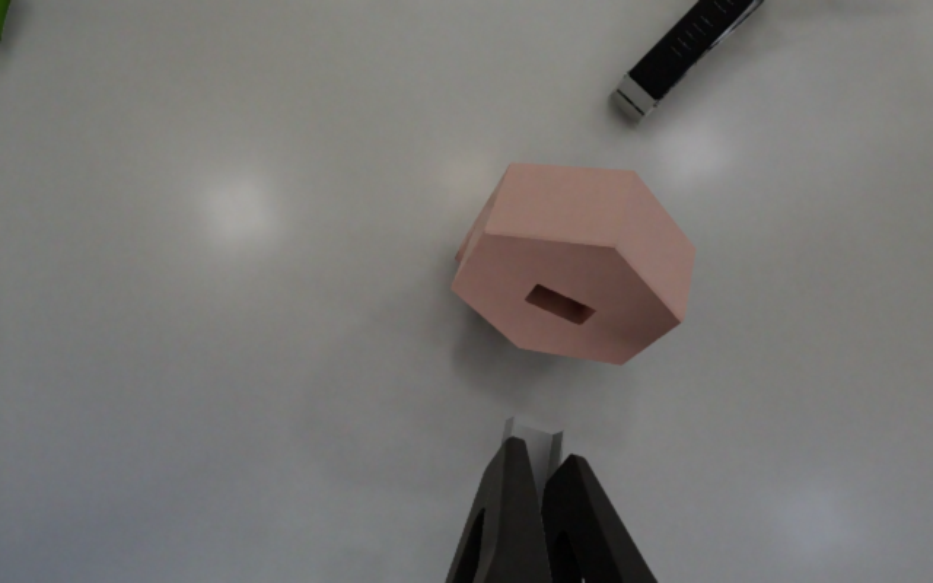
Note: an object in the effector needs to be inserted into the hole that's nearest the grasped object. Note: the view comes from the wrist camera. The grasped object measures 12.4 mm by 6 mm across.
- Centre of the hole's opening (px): [559, 305]
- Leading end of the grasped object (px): [534, 426]
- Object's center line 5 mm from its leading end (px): [531, 448]
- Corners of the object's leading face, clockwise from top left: [504, 420], [514, 416], [565, 431], [554, 435]
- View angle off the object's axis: 75°
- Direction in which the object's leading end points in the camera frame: [0.20, -0.89, 0.42]
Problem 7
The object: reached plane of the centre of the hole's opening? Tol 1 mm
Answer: No
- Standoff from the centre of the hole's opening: 29.3 mm
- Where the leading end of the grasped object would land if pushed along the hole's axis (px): [565, 318]
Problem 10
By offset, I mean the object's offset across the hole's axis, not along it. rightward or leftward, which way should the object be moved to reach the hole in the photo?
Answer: leftward
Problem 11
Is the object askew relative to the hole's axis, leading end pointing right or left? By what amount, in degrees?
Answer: 6° left
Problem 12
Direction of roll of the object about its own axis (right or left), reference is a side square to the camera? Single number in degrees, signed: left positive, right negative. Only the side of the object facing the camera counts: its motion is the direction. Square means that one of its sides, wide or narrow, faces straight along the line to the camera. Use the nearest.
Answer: -21
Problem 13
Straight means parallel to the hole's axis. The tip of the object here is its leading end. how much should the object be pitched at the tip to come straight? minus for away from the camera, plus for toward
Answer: -7°
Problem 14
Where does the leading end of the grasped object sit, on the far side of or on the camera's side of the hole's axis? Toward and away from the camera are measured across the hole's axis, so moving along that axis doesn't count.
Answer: Far side
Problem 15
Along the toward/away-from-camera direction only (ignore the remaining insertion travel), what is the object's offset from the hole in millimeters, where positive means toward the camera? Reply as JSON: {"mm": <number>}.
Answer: {"mm": -5.0}
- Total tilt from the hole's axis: 9°
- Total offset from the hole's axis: 5.4 mm
